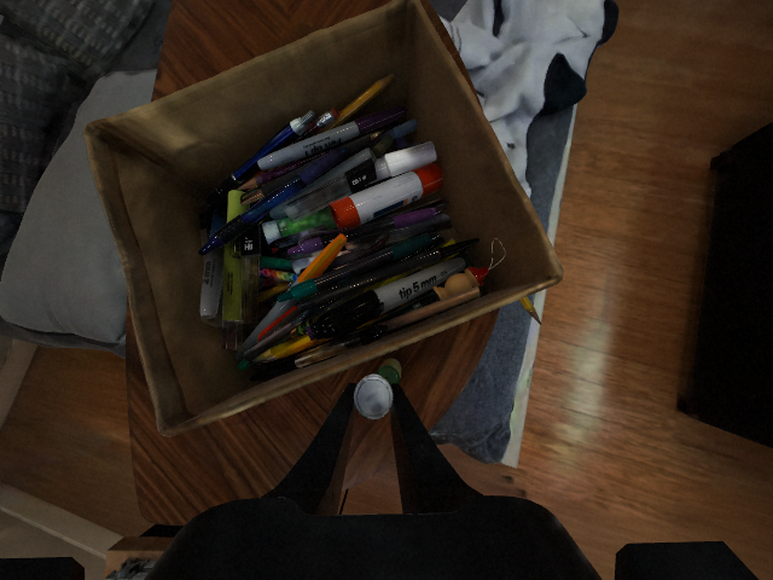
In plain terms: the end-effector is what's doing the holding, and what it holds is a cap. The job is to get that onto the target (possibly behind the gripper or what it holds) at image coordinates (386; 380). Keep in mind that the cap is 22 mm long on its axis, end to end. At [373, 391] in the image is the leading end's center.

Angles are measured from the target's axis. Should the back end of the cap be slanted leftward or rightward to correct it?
It should be slanted leftward.
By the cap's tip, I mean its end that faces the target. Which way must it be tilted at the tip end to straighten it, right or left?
right
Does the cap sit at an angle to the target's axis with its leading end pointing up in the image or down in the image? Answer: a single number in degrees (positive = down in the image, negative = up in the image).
7
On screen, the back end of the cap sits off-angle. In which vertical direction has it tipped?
Up
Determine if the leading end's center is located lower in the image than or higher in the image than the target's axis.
Higher
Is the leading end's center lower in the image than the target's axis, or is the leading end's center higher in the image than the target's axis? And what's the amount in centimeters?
0.25 cm higher
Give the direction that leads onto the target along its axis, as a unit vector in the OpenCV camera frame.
[0.06, 0.12, 0.99]
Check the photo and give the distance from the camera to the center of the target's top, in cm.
18.8 cm
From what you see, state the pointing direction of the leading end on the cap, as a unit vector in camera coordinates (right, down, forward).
[-0.06, 0.25, 0.97]
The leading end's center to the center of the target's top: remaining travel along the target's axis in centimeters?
Can't tell exactly when looking along the axis: roughly 3.00 to 5.00 cm. A look from the side would help.
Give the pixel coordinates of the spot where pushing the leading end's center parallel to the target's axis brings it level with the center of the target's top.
[379, 376]
